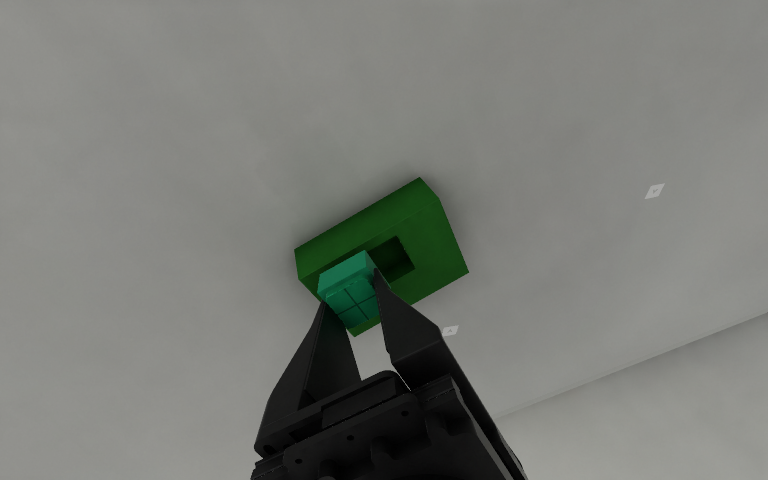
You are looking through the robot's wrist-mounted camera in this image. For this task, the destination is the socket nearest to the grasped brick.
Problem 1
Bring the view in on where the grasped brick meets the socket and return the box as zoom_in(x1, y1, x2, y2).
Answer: zoom_in(220, 170, 430, 380)
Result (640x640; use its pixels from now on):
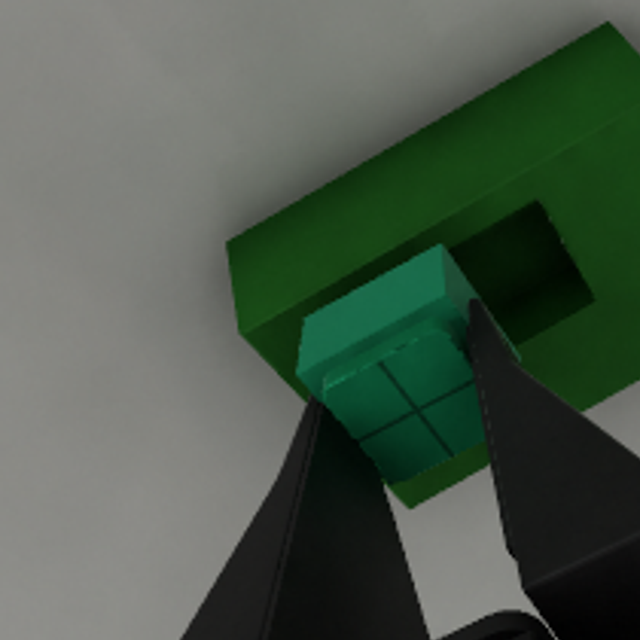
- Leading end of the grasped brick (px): [414, 337]
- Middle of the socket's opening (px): [499, 291]
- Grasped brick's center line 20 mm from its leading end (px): [416, 397]
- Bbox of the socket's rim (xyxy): [392, 198, 596, 376]
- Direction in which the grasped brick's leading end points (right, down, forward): [-0.09, -0.45, 0.89]
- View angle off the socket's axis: 43 degrees
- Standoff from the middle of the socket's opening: 11 mm
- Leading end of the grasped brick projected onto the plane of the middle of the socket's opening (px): [402, 303]
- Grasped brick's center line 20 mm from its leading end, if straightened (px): [438, 407]
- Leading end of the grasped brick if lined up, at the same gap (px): [514, 324]
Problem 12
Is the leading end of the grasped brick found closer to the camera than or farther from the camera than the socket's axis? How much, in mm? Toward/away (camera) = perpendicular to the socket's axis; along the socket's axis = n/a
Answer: Closer, 8 mm
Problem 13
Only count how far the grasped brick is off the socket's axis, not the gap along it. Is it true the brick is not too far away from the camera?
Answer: Yes
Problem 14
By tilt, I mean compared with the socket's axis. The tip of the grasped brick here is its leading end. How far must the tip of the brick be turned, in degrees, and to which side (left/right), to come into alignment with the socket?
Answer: 9 degrees, left
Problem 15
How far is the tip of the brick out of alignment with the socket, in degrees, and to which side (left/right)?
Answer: 9 degrees, right
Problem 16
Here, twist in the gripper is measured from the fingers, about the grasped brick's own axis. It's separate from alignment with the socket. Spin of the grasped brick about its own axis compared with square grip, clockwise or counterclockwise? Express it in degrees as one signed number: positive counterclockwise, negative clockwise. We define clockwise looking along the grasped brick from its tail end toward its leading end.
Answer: 1
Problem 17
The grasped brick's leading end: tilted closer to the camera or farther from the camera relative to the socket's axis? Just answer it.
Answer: Farther
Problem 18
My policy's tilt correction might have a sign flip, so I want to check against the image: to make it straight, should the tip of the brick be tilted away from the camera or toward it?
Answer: The tip should be tilted toward the camera.
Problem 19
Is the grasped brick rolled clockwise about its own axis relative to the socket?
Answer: No
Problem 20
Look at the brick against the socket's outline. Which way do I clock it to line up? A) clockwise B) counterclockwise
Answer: A
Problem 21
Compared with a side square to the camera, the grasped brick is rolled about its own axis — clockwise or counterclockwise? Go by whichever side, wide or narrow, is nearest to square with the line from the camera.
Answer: Counterclockwise
